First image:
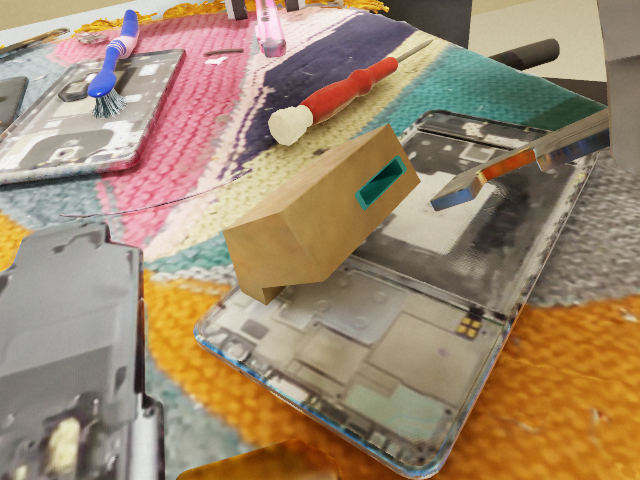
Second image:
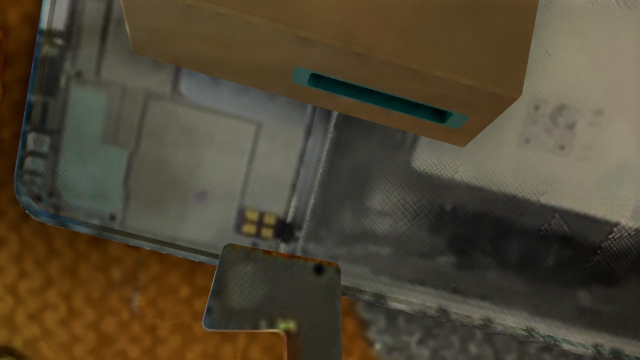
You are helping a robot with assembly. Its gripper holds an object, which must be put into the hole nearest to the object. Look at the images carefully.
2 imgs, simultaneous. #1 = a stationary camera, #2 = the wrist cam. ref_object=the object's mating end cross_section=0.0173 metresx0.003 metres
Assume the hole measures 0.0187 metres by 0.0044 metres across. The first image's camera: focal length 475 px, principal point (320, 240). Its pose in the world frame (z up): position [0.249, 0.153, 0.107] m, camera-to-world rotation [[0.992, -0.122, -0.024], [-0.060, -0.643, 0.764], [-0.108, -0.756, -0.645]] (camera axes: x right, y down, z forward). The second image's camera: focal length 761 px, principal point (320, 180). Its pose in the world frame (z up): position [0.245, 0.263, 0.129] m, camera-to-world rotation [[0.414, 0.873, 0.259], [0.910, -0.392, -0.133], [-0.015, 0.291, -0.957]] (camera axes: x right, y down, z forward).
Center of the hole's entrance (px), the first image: (382, 181)
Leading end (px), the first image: (441, 195)
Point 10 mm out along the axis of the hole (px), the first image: (410, 172)
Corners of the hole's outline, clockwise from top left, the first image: (358, 192), (395, 158), (403, 171), (367, 206)
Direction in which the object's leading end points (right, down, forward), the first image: [-0.69, 0.30, 0.66]
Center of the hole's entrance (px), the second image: (379, 98)
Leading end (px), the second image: (278, 248)
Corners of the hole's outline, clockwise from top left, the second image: (310, 72), (454, 113), (444, 124), (306, 85)
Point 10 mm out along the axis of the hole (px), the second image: (361, 171)
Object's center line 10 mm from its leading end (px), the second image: (274, 328)
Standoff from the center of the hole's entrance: 21.0 mm
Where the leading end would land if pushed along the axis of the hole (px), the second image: (317, 97)
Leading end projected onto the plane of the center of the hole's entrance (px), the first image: (377, 212)

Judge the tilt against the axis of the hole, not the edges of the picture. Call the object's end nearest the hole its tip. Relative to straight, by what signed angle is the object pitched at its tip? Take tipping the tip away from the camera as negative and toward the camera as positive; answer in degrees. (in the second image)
-2°

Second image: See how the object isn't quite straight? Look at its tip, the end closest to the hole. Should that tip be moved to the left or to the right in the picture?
Right

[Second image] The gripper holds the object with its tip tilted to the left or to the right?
The tip is tilted to the left.

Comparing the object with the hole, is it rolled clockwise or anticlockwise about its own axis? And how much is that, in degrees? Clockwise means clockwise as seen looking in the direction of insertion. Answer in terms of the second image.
Clockwise, 5°

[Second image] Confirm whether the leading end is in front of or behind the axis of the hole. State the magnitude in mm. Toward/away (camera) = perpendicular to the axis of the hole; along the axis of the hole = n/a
Behind, 4.7 mm

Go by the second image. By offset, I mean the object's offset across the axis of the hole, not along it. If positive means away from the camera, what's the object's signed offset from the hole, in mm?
+4.7 mm

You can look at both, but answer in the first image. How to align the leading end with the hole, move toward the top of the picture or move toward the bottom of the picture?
Up
